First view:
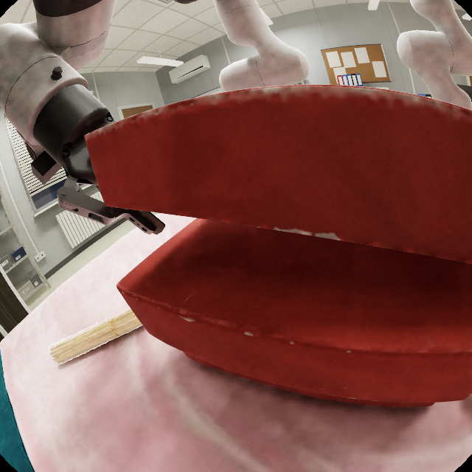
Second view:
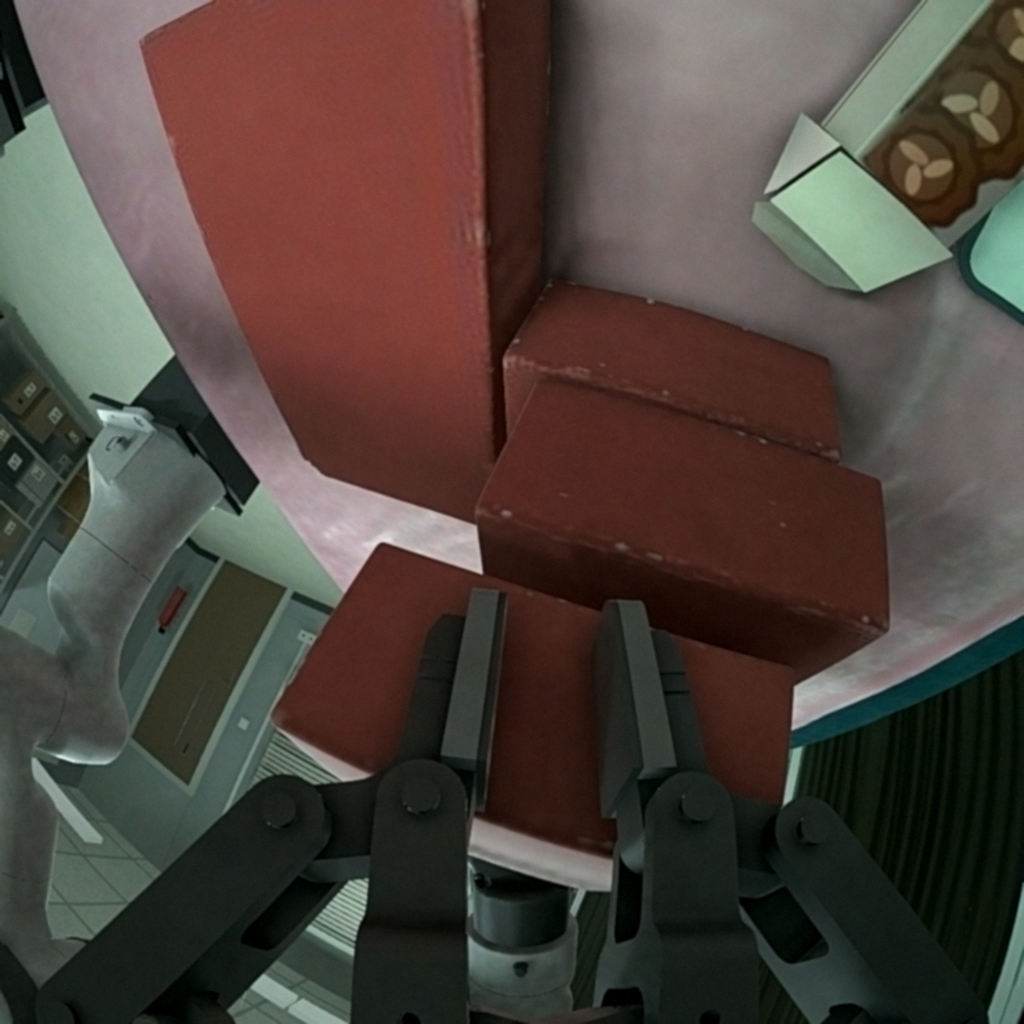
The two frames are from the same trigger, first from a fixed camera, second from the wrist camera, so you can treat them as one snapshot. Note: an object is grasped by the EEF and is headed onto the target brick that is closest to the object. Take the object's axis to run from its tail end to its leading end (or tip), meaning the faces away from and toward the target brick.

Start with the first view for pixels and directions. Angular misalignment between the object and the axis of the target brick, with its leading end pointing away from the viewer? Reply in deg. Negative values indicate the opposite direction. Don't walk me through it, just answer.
4
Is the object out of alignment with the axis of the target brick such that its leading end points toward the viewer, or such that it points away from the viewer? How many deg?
4° away
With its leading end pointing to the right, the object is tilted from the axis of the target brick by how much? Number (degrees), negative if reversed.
-9
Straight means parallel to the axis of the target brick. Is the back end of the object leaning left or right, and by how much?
Right, 9°
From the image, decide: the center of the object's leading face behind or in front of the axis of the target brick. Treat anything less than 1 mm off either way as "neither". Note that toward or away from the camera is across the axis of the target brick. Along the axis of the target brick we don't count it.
behind
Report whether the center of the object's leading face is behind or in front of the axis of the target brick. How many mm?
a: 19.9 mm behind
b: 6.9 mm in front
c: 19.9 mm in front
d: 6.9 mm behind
a
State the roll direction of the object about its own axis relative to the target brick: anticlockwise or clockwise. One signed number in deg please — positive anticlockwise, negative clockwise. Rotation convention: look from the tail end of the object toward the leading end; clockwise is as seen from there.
0
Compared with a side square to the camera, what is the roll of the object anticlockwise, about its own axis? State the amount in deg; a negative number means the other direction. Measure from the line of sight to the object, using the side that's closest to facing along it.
-14
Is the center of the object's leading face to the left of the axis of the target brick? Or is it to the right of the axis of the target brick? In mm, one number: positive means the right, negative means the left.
6.8
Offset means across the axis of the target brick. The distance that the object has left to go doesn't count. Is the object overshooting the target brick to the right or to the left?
right
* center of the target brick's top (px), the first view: (293, 251)
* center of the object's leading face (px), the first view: (293, 184)
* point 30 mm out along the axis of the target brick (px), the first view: (285, 205)
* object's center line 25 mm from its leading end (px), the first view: (292, 144)
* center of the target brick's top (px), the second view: (613, 686)
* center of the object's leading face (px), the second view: (545, 744)
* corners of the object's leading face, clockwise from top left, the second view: (375, 535), (808, 662), (610, 815), (447, 762)
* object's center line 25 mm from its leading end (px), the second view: (527, 795)
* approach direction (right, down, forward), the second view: [0.34, -0.80, 0.50]
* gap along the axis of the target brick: 34.9 mm
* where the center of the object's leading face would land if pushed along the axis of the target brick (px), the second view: (569, 673)
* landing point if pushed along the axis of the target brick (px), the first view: (301, 233)
